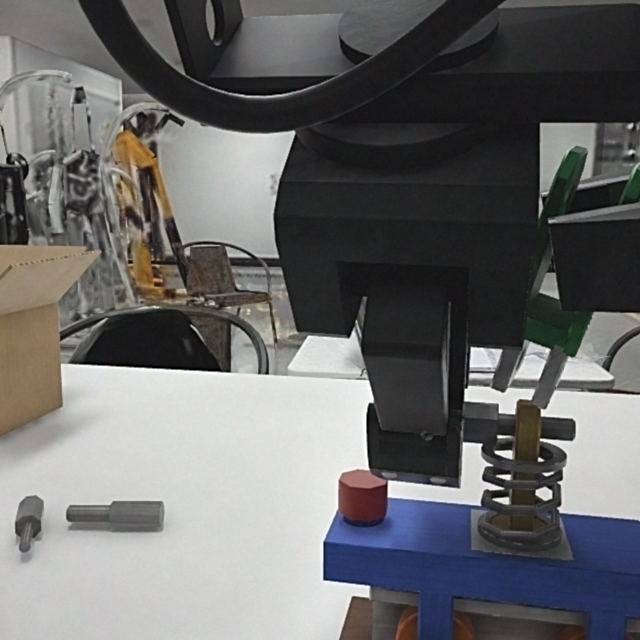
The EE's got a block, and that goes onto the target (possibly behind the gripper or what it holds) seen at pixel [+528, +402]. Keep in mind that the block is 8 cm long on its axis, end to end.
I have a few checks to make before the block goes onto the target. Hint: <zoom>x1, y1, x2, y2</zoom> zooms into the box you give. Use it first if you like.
<zoom>410, 250, 600, 440</zoom>
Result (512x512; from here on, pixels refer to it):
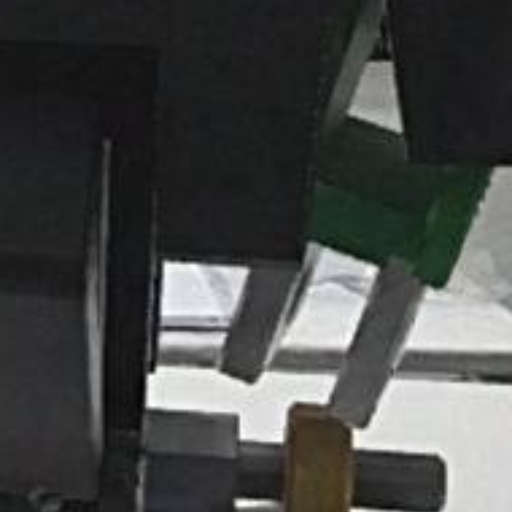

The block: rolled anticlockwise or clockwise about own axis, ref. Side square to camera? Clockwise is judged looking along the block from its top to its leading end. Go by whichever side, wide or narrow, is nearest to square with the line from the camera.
Clockwise

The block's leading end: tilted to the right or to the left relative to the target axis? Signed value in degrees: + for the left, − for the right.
15

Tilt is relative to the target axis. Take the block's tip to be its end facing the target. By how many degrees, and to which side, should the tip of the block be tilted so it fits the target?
15° to the right

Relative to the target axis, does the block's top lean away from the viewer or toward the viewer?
Toward

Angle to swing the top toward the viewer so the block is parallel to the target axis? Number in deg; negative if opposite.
-13

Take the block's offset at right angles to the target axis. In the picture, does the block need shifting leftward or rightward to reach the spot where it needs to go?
It needs shifting rightward.

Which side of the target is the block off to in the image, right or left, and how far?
Left, 2 mm

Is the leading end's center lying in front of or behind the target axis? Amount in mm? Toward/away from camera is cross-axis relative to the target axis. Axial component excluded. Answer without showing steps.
In front, 4 mm

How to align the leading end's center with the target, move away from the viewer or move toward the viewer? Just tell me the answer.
Away
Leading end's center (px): (309, 363)
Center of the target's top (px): (320, 410)
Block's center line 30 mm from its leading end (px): (388, 155)
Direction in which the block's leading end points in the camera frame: [-0.19, 0.88, 0.43]
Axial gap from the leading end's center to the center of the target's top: 7 mm
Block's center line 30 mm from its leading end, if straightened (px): (322, 131)
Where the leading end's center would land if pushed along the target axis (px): (306, 416)
